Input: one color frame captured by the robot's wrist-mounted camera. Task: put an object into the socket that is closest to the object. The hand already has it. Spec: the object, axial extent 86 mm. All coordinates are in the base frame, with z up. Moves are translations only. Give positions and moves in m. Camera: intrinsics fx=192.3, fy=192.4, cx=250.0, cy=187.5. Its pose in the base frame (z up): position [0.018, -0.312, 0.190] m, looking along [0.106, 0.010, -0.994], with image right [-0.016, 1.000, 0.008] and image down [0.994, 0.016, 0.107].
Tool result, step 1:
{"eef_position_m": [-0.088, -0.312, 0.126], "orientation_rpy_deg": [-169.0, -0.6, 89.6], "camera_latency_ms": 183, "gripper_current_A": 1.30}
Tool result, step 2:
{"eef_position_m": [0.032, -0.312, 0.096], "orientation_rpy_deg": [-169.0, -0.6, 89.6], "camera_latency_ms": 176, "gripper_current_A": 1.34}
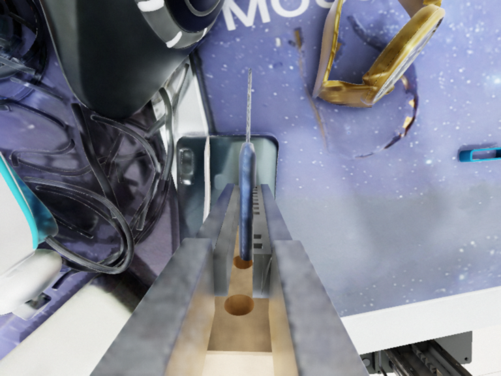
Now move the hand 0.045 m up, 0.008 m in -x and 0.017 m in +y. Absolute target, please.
[0.024, -0.295, 0.141]
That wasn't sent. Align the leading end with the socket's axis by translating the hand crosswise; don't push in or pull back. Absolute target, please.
[0.032, -0.314, 0.101]
